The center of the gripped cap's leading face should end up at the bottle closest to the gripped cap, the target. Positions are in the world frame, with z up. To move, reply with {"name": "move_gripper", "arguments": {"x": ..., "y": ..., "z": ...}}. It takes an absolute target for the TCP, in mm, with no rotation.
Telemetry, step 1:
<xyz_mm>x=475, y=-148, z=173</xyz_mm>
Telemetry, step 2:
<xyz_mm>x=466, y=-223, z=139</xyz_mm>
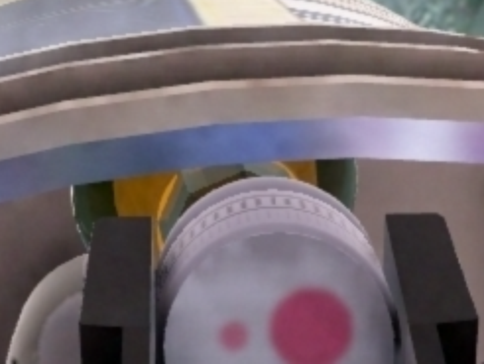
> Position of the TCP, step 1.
x=475, y=-148, z=173
